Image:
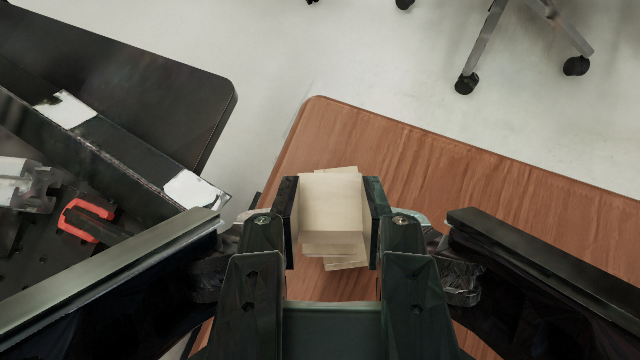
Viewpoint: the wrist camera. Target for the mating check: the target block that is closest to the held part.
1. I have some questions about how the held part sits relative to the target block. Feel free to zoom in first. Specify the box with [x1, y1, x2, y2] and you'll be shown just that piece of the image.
[270, 170, 380, 280]
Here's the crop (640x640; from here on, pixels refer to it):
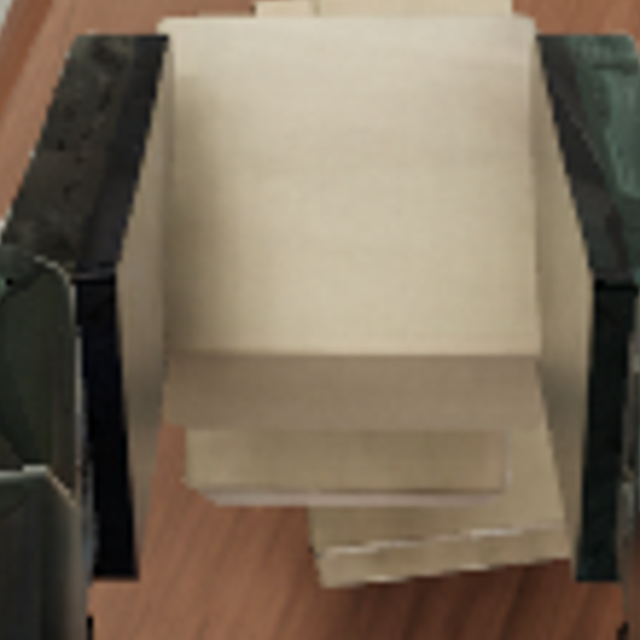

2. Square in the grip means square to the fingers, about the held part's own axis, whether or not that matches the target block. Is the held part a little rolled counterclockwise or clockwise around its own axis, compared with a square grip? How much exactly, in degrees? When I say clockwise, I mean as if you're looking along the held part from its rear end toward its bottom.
1 degree counterclockwise

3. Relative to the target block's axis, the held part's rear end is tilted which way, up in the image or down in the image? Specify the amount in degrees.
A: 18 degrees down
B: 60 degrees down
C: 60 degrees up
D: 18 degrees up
D

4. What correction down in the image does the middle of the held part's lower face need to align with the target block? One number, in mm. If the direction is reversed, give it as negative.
1.7

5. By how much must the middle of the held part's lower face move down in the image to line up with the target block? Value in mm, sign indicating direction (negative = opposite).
1.7

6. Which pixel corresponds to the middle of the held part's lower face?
(348, 262)

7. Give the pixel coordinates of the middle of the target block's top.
(348, 319)

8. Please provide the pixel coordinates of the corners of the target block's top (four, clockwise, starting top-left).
(191, 154), (507, 156), (514, 494), (181, 490)

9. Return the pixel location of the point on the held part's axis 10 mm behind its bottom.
(348, 200)

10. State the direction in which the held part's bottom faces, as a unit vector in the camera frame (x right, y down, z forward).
[0.02, 0.56, 0.83]

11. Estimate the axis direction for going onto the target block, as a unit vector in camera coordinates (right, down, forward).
[0.02, 0.27, 0.96]

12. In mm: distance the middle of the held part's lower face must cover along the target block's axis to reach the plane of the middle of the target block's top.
Hard to tell from nearly end-on: roughly 6 to 24 mm. A side view would settle it.

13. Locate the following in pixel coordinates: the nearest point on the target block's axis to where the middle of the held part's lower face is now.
(350, 283)

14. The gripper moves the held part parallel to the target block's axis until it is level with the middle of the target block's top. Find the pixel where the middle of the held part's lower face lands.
(346, 301)

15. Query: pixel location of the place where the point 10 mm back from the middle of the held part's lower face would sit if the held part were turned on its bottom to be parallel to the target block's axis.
(349, 239)
